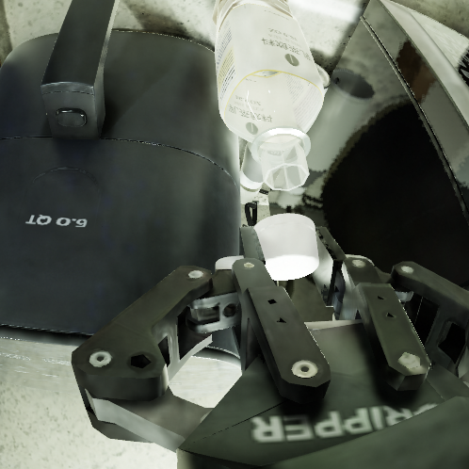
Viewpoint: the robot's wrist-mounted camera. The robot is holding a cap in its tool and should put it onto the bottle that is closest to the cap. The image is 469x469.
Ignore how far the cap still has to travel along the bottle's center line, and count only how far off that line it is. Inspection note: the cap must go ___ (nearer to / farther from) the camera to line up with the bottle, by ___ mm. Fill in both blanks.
Farther from, 2 mm
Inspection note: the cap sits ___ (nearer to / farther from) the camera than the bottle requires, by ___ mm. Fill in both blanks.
Nearer to, 2 mm
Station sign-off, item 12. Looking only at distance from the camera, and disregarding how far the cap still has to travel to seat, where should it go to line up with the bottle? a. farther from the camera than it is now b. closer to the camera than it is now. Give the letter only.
a
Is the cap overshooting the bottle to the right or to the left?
left
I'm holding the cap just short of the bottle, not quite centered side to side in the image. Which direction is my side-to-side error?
Leftward.
